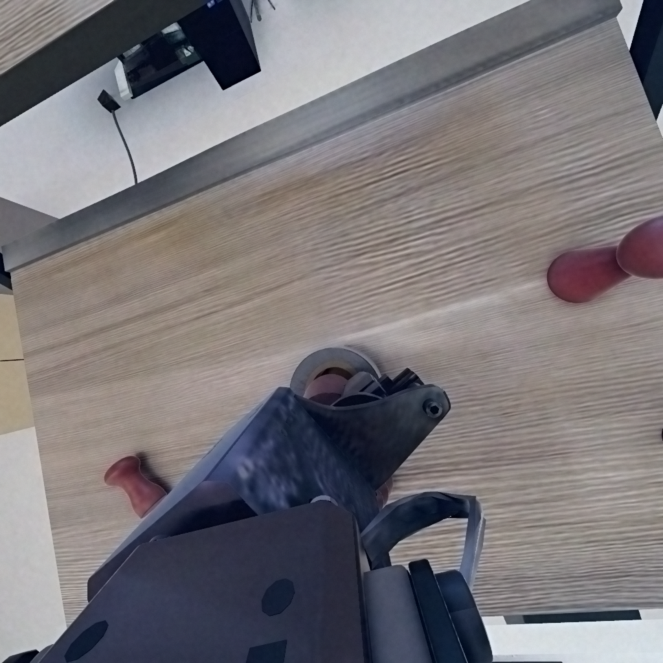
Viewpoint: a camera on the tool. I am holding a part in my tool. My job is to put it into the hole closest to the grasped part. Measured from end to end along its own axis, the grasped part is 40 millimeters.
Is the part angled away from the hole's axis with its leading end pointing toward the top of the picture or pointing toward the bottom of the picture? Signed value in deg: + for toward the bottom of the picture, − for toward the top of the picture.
-5
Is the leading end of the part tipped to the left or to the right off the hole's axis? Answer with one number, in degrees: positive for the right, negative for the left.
-10
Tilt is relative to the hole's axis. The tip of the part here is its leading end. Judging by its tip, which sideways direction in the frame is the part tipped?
Left
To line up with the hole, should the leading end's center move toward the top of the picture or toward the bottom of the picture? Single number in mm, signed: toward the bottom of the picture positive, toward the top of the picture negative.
-2
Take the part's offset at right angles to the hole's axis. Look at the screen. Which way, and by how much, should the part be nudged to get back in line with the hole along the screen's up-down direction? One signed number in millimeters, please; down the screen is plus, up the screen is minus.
-2 mm
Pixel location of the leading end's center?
(330, 403)
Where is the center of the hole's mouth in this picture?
(334, 395)
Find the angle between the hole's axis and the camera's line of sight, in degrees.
17°
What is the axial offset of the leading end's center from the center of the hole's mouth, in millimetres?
15 mm
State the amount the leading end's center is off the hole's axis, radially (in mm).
2 mm
